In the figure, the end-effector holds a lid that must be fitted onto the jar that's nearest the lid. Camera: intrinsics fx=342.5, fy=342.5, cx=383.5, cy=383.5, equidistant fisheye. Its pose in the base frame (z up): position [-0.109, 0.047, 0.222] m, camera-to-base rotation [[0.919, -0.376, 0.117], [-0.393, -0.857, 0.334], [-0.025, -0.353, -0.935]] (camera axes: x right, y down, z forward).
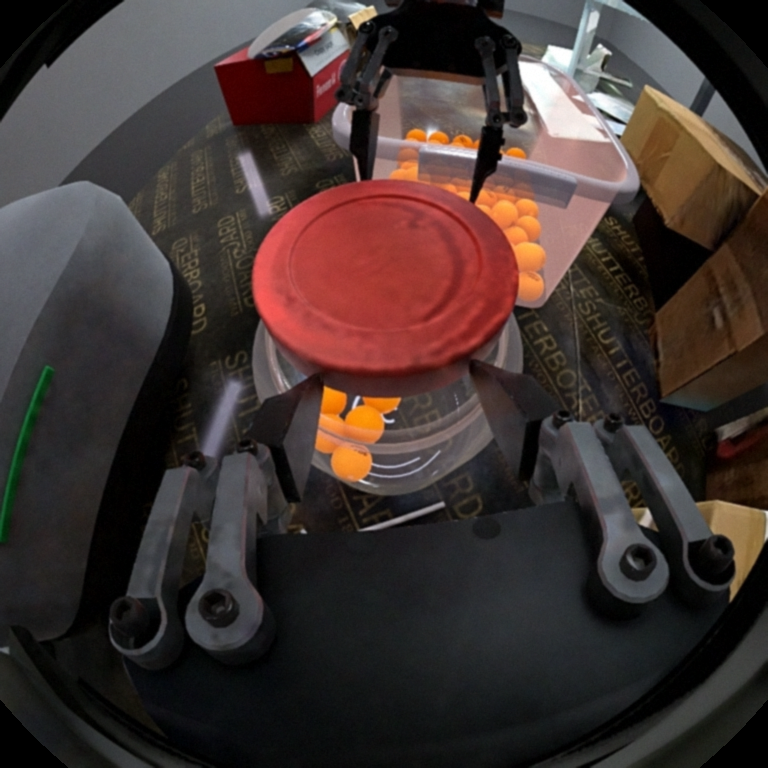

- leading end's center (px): (385, 280)
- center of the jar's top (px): (386, 313)
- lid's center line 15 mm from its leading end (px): (384, 260)
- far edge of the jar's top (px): (382, 226)
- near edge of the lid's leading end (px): (389, 398)
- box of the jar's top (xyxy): [264, 226, 508, 438]
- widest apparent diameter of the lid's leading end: 244 px
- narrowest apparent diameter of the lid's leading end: 190 px
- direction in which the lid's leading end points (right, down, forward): [0.02, 0.40, 0.92]
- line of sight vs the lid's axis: 41 deg
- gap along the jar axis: 0.0179 m
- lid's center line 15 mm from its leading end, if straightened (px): (384, 262)
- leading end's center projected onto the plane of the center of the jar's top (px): (386, 300)
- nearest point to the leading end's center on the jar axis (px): (385, 294)
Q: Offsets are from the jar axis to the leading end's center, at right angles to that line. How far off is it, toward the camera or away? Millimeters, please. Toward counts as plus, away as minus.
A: -8.4 mm
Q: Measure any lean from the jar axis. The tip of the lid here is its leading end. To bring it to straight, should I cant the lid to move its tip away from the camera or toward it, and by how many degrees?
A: Tip away from the camera, 3°
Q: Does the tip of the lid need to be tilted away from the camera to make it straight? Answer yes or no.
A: yes
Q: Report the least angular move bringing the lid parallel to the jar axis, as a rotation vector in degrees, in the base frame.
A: [2, -1, 0]
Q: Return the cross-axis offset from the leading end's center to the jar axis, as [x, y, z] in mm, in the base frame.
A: [-3.4, -7.7, 0.0]
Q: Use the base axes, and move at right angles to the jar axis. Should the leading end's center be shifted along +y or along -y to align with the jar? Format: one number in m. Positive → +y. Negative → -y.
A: -0.0077
